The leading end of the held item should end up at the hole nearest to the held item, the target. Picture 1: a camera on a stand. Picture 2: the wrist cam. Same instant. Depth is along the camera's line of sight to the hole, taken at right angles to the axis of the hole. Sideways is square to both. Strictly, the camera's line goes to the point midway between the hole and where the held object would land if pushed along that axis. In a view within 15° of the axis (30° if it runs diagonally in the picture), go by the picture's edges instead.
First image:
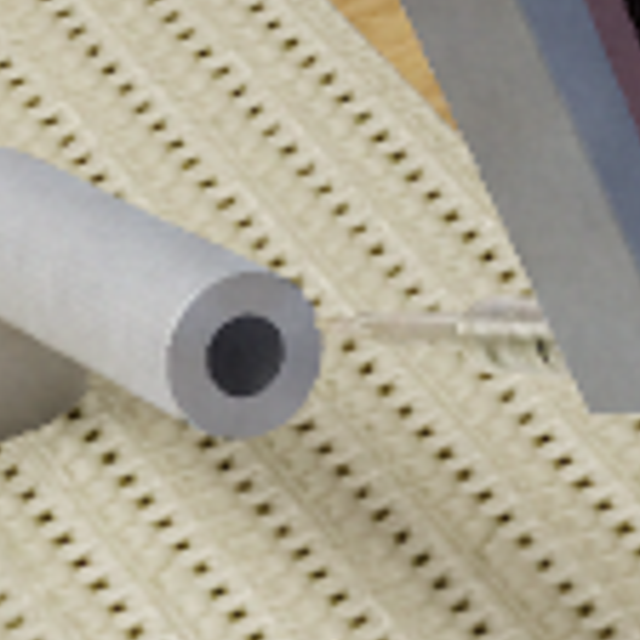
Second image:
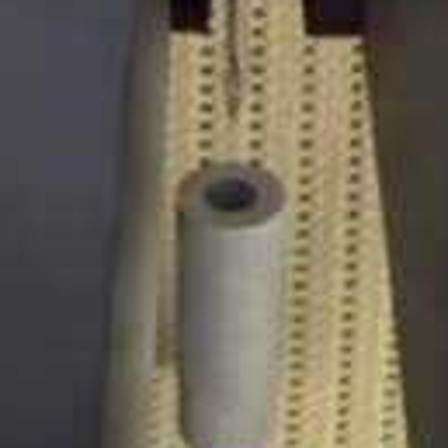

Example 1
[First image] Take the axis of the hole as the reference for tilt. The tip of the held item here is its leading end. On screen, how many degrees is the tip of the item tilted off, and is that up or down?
8°, down

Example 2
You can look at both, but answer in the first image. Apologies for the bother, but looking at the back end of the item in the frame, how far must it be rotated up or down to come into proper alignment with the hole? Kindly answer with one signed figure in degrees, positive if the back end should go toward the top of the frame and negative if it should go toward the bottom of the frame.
-8°

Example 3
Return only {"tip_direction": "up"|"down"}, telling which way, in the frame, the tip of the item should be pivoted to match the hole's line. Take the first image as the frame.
{"tip_direction": "up"}

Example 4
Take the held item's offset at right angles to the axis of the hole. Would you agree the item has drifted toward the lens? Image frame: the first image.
Yes

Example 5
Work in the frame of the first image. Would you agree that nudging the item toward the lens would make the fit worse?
Yes

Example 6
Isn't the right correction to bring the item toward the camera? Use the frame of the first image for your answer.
No

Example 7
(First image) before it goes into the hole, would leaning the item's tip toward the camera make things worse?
no

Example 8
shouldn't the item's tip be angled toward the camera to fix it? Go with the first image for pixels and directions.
yes

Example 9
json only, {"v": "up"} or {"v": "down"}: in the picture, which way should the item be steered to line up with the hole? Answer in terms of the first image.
{"v": "down"}
